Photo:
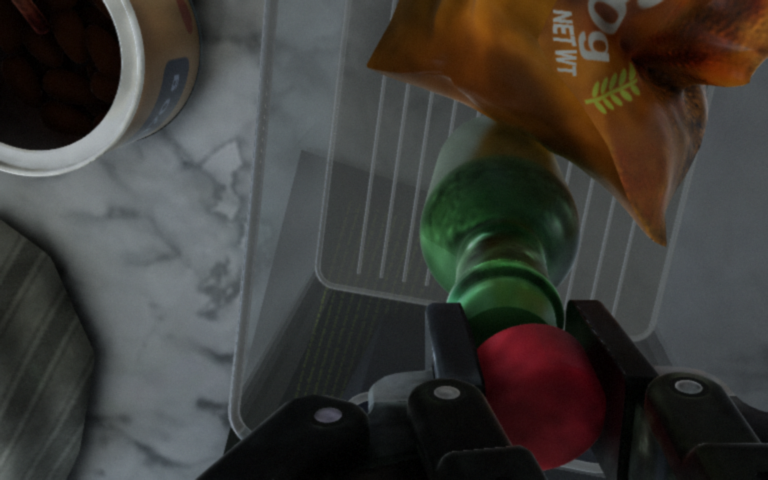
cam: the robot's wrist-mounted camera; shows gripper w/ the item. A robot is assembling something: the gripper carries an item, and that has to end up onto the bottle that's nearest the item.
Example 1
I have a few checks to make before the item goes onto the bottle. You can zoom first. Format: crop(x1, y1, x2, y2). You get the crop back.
crop(370, 190, 640, 460)
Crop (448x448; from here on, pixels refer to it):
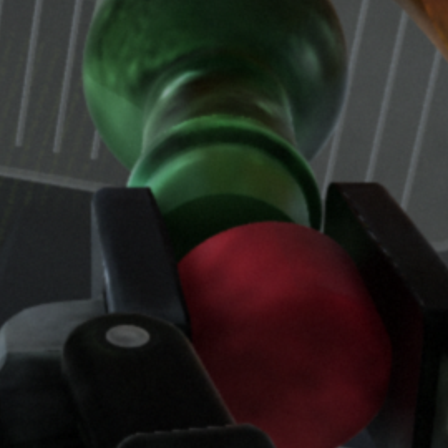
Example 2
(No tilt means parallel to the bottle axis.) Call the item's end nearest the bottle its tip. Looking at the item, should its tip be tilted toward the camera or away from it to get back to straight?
away
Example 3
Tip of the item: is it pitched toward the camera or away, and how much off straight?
Toward, 11°
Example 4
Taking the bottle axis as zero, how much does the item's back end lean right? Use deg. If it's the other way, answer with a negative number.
9
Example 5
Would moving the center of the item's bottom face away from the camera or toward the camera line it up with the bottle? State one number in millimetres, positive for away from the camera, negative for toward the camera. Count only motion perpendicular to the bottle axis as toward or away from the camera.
-2
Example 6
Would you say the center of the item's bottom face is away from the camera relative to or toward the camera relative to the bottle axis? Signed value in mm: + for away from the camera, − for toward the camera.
2
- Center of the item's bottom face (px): [258, 308]
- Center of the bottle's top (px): [225, 277]
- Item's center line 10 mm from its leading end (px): [278, 363]
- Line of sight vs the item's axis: 38°
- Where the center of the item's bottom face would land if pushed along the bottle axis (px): [256, 291]
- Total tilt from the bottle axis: 14°
